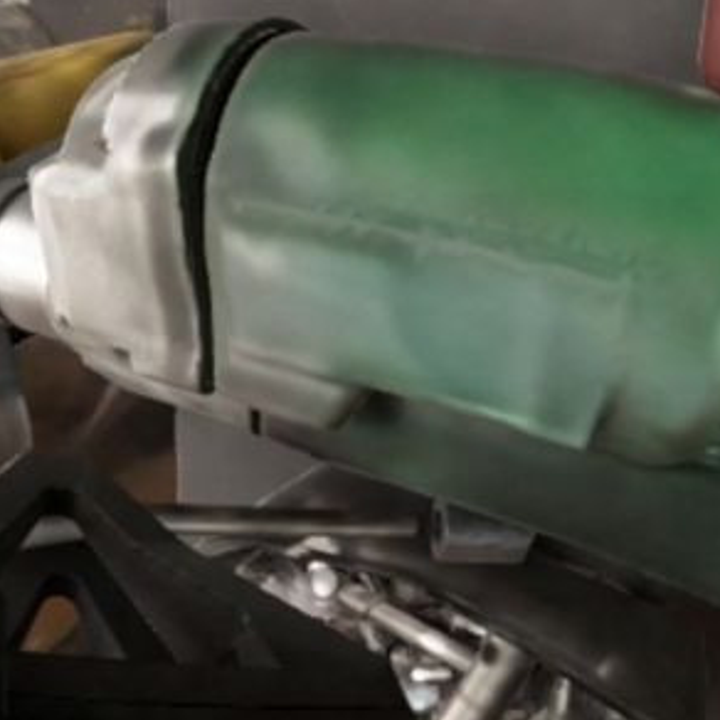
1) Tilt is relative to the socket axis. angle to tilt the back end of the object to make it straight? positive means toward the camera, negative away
-26°
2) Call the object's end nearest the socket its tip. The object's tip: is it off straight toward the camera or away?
Away, by 26°.
